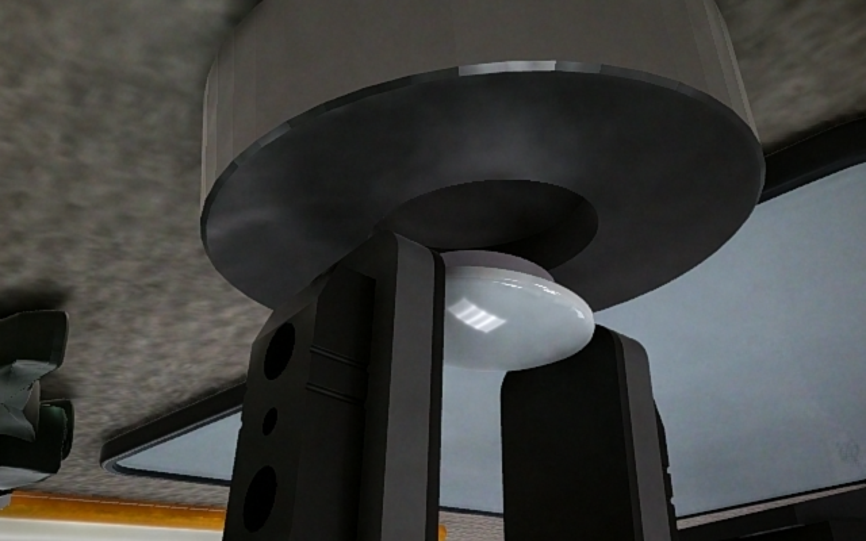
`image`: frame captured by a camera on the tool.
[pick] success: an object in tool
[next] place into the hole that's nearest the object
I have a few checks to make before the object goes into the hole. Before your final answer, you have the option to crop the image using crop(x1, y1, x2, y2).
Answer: crop(280, 90, 670, 480)
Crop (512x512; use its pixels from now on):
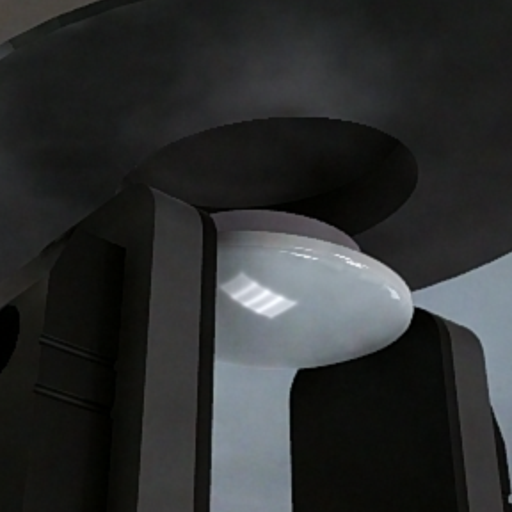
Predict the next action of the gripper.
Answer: Tilt the object's rear end 10° to the right, pivoting on its leading end. Shift the object 0.8 mm to the right and 3.5 mm toward the viewer. Then push it straight in.
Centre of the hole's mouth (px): x=266, y=196
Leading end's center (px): x=265, y=253
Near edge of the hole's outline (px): x=257, y=119
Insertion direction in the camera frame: [-0.09, -0.90, 0.42]
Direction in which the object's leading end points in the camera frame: [0.10, -0.90, 0.43]
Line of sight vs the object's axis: 65°
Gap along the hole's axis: 4.7 mm
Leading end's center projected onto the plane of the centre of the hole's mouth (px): x=260, y=212
